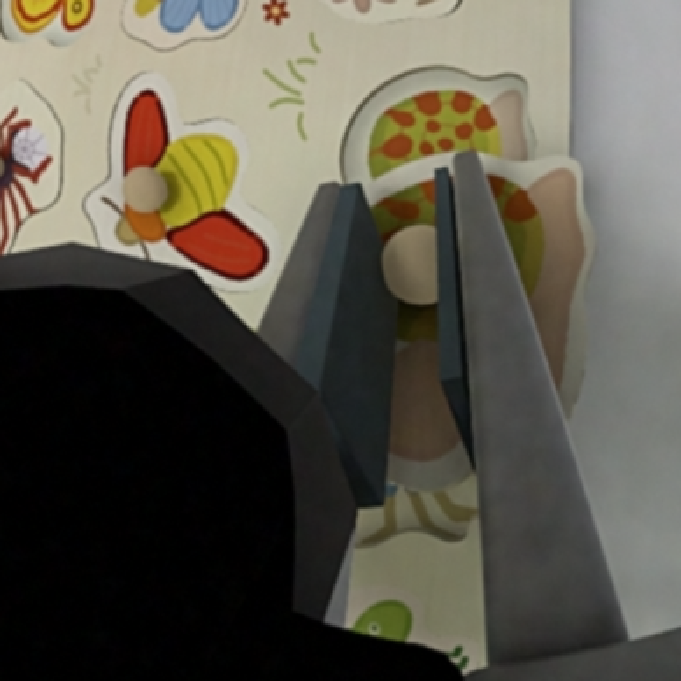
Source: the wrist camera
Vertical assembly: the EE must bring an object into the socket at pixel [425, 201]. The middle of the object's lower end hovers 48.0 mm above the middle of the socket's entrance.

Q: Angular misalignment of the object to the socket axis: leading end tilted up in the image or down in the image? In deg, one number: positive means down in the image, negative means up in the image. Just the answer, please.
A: +28
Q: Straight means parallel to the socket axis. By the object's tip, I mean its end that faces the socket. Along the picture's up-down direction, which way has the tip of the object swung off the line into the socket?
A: Downward
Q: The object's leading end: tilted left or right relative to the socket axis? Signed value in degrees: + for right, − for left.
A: +5
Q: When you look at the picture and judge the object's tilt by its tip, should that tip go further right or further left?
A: The tip should go further left.
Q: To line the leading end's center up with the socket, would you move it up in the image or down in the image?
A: Up
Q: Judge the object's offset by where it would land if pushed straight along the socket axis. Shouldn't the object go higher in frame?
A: Yes
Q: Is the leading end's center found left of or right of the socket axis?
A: Right
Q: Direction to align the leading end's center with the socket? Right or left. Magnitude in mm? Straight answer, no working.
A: Left, 8.3 mm
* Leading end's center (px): (431, 328)
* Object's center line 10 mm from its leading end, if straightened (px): (421, 335)
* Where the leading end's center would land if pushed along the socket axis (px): (461, 307)
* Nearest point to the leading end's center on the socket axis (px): (381, 175)
